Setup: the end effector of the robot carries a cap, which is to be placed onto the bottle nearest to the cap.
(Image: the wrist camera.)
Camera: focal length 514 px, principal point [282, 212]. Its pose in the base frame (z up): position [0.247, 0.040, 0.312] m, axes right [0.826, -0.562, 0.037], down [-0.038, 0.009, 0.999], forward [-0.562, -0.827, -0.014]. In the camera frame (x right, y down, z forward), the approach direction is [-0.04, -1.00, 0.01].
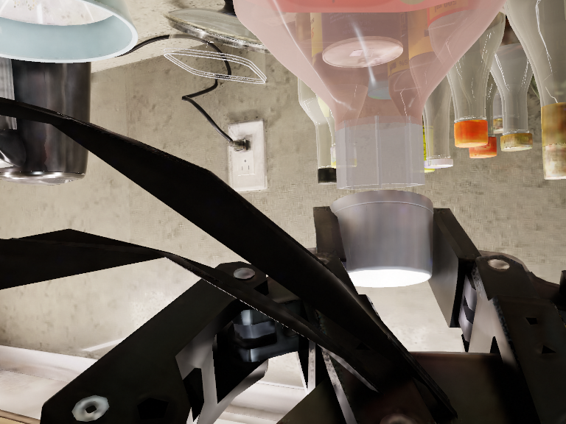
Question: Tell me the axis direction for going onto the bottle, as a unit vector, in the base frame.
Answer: [0.00, 0.00, -1.00]
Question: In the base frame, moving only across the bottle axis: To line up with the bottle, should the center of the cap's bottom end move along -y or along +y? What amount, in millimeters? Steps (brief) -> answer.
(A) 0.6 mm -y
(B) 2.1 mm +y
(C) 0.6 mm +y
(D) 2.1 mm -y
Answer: Move right ≈ 0.2 mm, along [0.92, -0.40, 0.00]
Move to the far side ≈ -2.4 mm, along [-0.40, -0.92, 0.00]
y: 0.2 × -0.4 + -2.4 × -0.92 = 2.1 mm
Answer: B
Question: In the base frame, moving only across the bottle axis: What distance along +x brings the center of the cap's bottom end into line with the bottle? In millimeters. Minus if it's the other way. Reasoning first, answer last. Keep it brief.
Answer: Move right ≈ 0.2 mm, along [0.92, -0.40, 0.00]
Move to the far side ≈ -2.4 mm, along [-0.40, -0.92, 0.00]
x: 0.2 × 0.92 + -2.4 × -0.4 = 1.1 mm
Answer: 1.1
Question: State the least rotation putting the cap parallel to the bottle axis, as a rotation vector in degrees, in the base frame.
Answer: [17, -7, 0]
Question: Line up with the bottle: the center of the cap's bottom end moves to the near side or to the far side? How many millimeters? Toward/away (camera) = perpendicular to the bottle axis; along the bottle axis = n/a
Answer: Unclear from this view: somewhere between 22.0 mm to the near side and 2.0 mm to the far side. A closer look or another angle would help.
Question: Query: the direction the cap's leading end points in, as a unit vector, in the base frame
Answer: [-0.13, -0.29, -0.95]
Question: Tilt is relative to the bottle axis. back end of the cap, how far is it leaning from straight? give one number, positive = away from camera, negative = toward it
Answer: -18°
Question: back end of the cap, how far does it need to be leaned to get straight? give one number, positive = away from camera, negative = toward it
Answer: +18°
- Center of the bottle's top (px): [380, 186]
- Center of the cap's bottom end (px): [380, 207]
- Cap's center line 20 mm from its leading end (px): [382, 268]
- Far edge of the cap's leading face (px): [380, 222]
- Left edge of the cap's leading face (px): [329, 209]
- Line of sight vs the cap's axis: 71 degrees
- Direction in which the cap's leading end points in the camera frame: [0.02, -0.95, 0.32]
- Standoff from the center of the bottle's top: 6.6 mm
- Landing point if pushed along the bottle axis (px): [379, 186]
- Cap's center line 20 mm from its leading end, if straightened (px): [382, 269]
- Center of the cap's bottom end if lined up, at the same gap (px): [380, 207]
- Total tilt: 18 degrees
